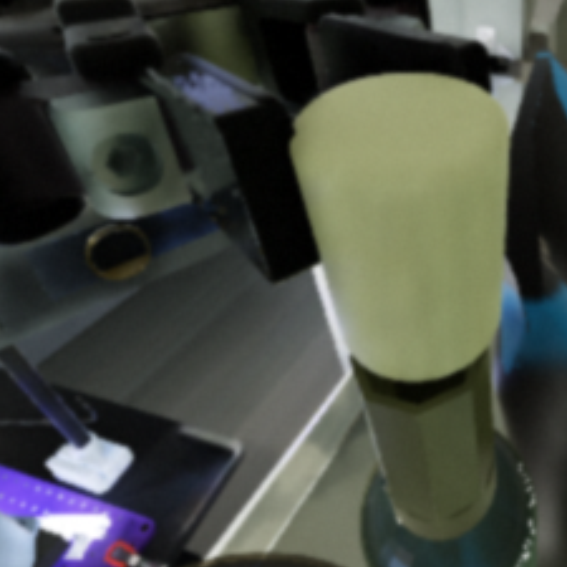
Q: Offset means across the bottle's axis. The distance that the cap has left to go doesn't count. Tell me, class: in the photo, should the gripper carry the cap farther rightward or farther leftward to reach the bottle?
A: It should carry it farther leftward.
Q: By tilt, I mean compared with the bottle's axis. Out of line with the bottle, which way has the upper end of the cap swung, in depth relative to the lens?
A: Toward the lens
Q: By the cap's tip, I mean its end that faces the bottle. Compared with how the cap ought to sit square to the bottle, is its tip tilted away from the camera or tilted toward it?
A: Away from the camera
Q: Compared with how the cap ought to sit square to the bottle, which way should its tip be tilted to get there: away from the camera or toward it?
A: Toward it
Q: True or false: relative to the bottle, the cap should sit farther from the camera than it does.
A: False
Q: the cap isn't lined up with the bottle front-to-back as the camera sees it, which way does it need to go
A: forward, toward the camera
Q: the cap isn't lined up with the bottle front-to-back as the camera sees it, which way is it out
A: back, away from the camera
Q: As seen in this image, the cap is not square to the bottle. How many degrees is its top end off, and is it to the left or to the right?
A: 3 degrees, to the right
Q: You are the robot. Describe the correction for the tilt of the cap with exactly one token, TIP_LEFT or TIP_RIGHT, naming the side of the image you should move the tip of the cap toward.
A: TIP_RIGHT
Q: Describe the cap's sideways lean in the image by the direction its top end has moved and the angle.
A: Right, 3°
